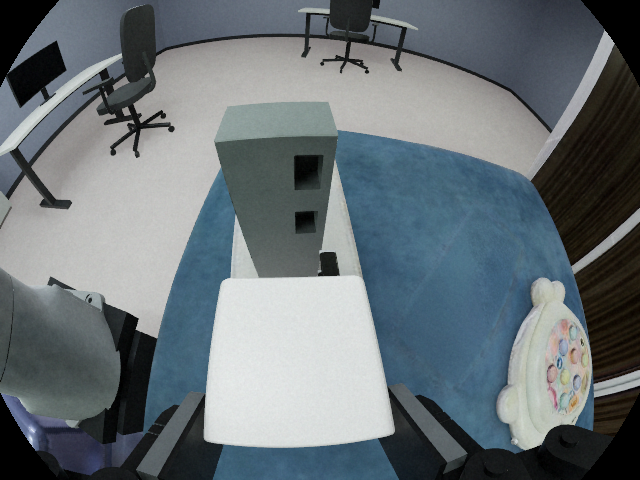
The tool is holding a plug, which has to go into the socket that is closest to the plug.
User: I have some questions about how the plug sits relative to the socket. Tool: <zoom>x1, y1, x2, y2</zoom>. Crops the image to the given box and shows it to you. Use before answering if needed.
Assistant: <zoom>210, 110, 510, 410</zoom>
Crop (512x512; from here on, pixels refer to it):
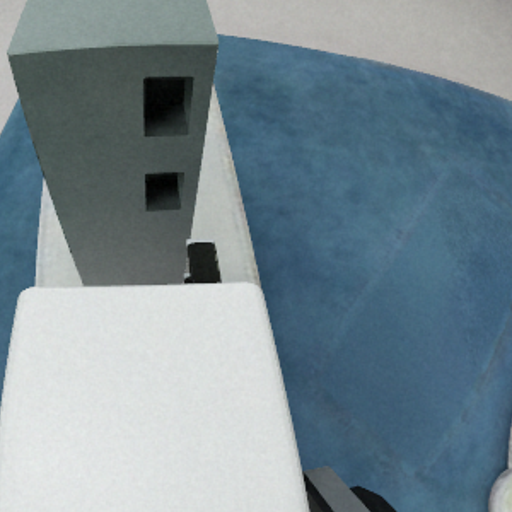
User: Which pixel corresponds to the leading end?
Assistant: [198, 257]
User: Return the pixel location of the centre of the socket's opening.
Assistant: [164, 192]
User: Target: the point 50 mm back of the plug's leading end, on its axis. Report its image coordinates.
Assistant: [225, 466]
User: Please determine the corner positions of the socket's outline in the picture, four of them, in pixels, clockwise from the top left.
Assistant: [145, 173], [184, 172], [180, 209], [146, 211]
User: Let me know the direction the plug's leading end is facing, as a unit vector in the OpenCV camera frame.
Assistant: [-0.09, -0.71, 0.70]
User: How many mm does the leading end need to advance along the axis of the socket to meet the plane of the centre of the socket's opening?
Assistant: 26.1 mm
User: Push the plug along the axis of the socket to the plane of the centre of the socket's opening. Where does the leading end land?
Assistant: [187, 173]
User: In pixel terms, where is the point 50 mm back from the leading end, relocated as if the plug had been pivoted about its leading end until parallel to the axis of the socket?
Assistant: [225, 469]
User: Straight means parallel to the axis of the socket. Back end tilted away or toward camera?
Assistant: toward
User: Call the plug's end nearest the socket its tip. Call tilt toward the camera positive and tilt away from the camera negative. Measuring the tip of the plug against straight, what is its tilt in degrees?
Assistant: -13°
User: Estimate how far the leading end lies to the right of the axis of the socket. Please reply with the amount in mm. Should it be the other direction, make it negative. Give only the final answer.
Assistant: 7.1
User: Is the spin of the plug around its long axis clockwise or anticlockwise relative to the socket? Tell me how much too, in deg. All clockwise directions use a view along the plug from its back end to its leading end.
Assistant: Clockwise, 1°
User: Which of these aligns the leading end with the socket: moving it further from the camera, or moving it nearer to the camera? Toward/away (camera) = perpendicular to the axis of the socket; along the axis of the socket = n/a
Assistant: Further
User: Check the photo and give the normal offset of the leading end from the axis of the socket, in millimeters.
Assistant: 10.6 mm
